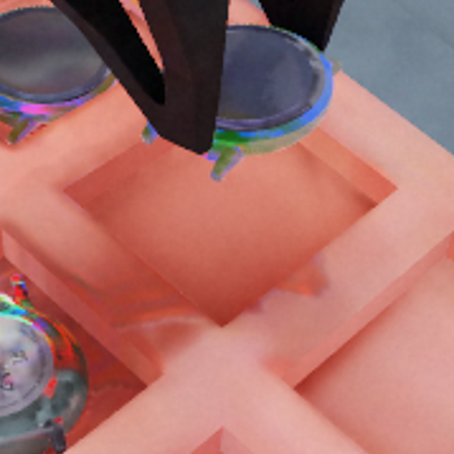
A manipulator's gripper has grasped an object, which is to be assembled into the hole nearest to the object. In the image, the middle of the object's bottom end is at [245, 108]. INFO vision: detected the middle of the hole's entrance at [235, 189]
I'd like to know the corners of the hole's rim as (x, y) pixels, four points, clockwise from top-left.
[60, 190], [247, 72], [400, 188], [221, 329]
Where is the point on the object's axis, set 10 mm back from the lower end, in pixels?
[244, 77]
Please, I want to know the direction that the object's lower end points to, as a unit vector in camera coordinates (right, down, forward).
[-0.07, 0.69, 0.72]
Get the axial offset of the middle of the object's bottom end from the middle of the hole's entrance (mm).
31.8
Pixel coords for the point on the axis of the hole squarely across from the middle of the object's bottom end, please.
[244, 106]
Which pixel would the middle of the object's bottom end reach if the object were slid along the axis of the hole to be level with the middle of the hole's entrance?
[236, 191]
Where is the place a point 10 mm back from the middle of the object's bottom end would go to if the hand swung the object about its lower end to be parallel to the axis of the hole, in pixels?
[248, 79]
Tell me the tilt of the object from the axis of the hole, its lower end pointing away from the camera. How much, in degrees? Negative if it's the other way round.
-3
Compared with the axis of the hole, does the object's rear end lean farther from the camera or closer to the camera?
farther
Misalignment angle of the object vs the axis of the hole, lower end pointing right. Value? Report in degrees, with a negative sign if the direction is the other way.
6
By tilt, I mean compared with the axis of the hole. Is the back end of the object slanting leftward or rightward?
It slants leftward.
